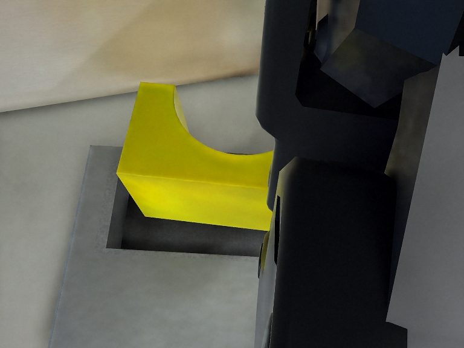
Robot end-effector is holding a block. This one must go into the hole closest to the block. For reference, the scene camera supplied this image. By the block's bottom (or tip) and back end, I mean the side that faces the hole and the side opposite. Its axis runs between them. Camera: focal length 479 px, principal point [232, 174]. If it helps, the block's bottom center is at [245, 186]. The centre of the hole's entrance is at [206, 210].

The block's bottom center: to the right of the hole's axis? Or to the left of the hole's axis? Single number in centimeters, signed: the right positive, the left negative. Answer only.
1.27
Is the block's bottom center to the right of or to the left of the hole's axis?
right
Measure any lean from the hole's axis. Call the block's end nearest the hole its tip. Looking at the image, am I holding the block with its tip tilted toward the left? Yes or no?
No
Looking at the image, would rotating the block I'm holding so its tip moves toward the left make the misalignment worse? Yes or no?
No
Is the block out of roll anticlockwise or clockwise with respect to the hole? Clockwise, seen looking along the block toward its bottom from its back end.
clockwise
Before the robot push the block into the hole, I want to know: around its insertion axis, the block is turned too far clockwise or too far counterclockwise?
Too far clockwise
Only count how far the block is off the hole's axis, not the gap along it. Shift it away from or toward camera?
Toward
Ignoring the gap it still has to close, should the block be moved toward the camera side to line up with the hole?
Yes
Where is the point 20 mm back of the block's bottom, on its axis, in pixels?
[242, 157]
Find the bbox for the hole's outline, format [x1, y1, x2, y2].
[105, 165, 299, 259]
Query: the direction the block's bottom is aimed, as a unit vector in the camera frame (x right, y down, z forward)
[0.07, 0.44, 0.90]
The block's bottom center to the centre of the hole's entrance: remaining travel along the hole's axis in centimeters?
0.80 cm
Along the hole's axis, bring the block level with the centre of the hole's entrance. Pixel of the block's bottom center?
[244, 196]
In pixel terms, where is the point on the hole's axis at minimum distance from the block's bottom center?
[205, 201]
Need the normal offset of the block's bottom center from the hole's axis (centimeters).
1.38
